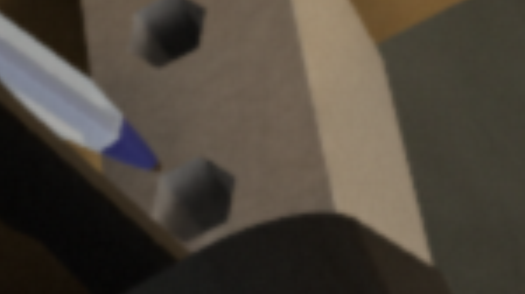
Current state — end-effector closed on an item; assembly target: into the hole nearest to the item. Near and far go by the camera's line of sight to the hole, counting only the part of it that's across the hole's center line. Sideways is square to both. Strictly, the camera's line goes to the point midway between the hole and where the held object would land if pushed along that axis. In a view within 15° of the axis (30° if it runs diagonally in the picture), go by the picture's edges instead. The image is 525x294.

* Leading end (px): x=158, y=168
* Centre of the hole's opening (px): x=193, y=198
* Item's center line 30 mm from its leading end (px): x=19, y=71
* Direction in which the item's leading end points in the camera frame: [0.53, 0.41, 0.74]
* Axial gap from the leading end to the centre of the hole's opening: 4 mm
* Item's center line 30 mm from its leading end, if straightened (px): x=54, y=39
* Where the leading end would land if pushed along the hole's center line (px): x=172, y=184
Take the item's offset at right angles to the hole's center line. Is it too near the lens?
No
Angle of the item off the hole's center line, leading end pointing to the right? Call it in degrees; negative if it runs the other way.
+10
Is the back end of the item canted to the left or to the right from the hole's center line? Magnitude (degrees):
Left, 10°
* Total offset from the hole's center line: 4 mm
